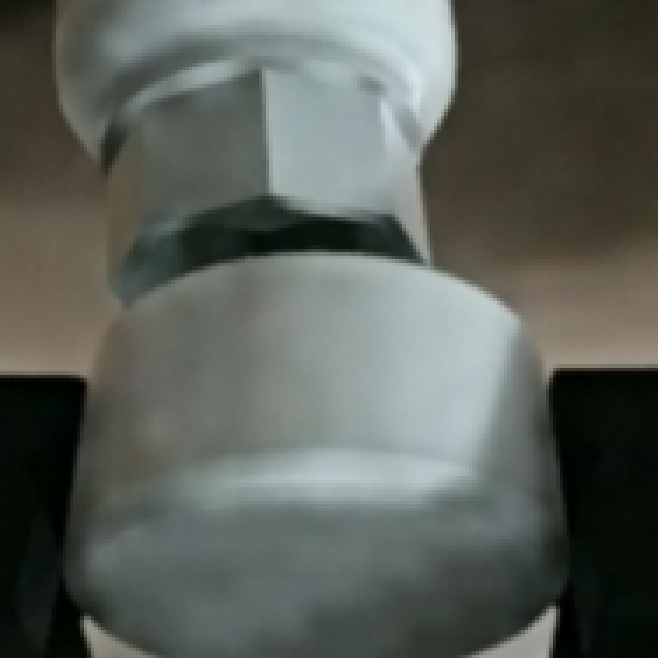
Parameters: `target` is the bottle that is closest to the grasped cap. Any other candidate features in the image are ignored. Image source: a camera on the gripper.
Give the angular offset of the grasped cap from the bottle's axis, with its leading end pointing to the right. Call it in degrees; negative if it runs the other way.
4.1

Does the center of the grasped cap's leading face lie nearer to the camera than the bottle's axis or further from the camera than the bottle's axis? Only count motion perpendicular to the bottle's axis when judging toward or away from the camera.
nearer

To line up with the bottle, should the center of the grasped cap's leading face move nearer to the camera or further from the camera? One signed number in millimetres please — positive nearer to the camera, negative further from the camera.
-6.3

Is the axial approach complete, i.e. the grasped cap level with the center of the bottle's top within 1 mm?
no

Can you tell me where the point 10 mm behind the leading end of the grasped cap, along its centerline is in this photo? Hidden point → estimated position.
[318, 530]

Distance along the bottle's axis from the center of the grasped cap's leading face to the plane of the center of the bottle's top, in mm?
11.7 mm

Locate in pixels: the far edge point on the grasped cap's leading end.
[321, 493]

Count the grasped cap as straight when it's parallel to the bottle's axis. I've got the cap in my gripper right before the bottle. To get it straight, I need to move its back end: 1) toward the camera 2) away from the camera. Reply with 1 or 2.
2

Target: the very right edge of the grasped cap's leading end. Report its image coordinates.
[542, 384]

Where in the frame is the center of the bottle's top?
[272, 280]

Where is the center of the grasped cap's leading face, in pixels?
[318, 388]

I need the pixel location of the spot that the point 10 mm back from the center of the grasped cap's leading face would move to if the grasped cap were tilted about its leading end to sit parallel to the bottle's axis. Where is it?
[330, 539]

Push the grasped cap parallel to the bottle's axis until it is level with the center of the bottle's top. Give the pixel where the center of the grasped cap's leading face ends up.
[306, 235]

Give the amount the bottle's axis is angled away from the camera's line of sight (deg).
61.9°
